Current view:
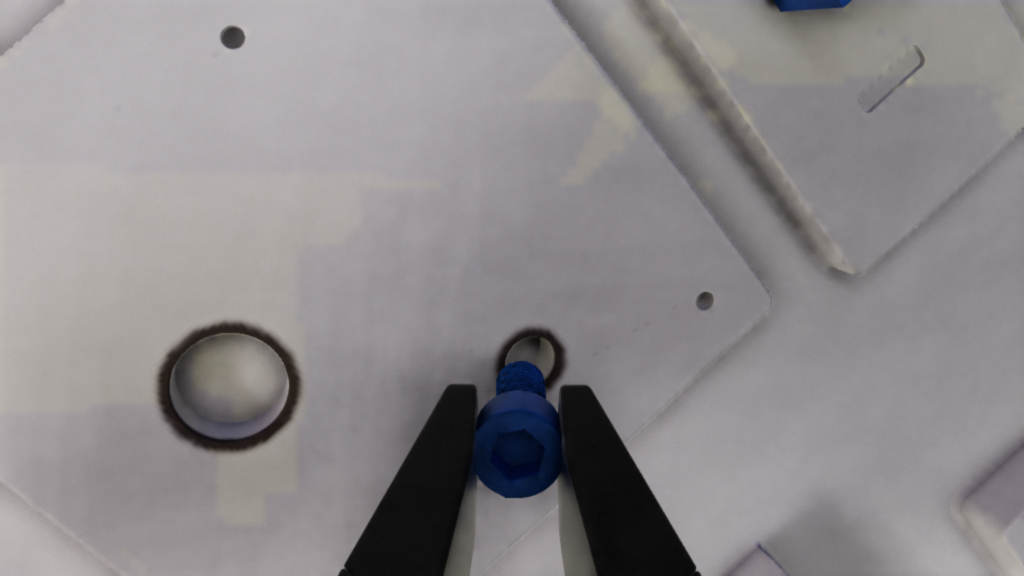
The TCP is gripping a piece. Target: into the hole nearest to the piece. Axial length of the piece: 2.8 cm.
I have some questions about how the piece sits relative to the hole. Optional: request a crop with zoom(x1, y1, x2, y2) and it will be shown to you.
zoom(380, 250, 630, 500)
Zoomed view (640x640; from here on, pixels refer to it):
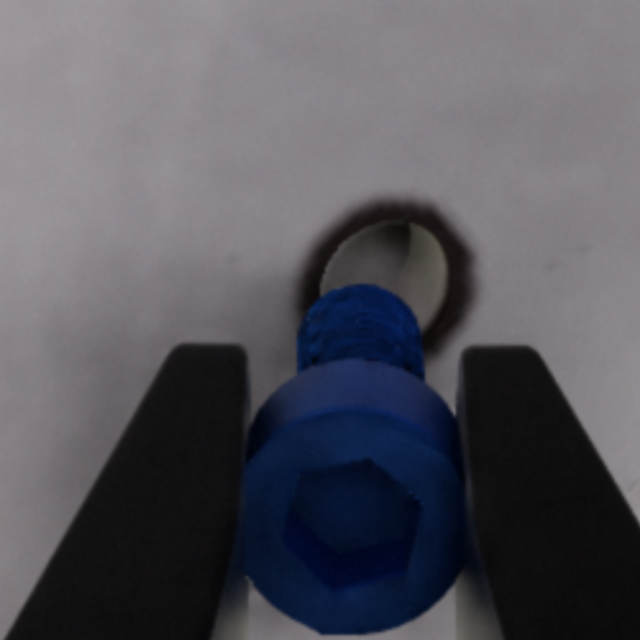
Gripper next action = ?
Tilt the piece's back end 15.3° right, pivoting on its leading end. Move the piece 4 mm right. Then push it straight in.
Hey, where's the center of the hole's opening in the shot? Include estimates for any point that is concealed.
(386, 290)
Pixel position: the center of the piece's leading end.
(359, 341)
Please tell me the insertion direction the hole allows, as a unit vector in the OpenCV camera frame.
[-0.25, -0.24, 0.94]
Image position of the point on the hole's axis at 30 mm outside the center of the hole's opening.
(534, 464)
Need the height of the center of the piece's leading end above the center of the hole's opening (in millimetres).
8 mm
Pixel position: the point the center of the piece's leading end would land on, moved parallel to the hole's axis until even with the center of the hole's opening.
(329, 301)
